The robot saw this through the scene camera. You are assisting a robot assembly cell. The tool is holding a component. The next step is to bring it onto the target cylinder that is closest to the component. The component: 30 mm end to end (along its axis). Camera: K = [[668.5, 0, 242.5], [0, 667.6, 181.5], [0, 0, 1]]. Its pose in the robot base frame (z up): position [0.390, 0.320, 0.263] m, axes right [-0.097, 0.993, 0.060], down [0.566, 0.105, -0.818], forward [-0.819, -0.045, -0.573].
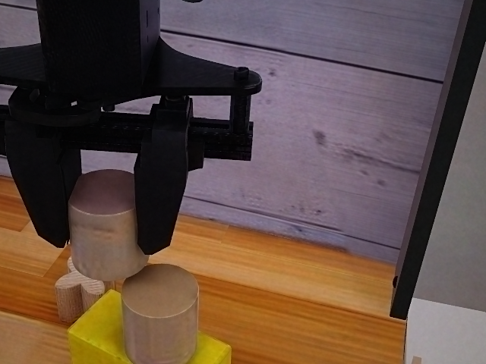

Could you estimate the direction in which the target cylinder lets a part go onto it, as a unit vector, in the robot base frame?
[0.00, 0.00, -1.00]
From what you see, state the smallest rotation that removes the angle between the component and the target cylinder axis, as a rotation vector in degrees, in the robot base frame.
[0, 1, 0]
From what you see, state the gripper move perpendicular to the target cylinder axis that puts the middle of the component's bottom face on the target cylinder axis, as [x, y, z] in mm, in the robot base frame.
[11.3, 21.1, 0.0]
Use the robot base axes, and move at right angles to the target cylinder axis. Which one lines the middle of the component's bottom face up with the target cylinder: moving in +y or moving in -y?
+y
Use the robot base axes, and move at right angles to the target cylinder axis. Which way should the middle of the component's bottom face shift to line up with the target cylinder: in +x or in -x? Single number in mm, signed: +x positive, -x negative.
11
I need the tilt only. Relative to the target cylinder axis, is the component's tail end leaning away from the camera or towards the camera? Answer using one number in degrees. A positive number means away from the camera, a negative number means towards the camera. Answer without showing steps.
1
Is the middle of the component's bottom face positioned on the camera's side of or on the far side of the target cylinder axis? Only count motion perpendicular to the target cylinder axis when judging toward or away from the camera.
far side
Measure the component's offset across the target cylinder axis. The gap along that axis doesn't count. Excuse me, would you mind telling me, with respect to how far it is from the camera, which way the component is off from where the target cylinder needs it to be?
Too far from the camera
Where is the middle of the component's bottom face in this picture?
[111, 255]
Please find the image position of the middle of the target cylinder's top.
[160, 288]
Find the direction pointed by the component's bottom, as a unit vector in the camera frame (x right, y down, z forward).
[-0.06, 0.82, 0.56]
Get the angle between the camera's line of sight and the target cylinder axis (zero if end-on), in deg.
46
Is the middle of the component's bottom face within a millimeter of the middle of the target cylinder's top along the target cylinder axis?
no
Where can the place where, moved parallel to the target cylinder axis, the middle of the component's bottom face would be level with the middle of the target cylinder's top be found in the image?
[111, 262]
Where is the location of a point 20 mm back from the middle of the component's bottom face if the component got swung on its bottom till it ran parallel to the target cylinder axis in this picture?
[108, 214]
